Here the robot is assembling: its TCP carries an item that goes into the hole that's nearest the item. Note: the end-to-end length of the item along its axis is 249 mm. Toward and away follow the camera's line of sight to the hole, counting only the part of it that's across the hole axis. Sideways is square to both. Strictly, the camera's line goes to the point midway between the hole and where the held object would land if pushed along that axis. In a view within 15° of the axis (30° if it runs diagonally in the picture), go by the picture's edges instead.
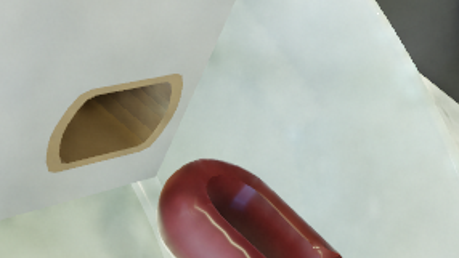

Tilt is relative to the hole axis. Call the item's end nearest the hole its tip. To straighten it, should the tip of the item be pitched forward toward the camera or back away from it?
The tip should be pitched back away from the camera.
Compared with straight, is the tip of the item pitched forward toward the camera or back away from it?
The tip is pitched forward toward the camera.
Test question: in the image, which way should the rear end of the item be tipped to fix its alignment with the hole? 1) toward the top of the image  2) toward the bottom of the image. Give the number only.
1
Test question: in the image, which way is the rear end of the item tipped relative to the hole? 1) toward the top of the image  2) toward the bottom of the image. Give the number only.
2
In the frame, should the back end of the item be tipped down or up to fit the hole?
up
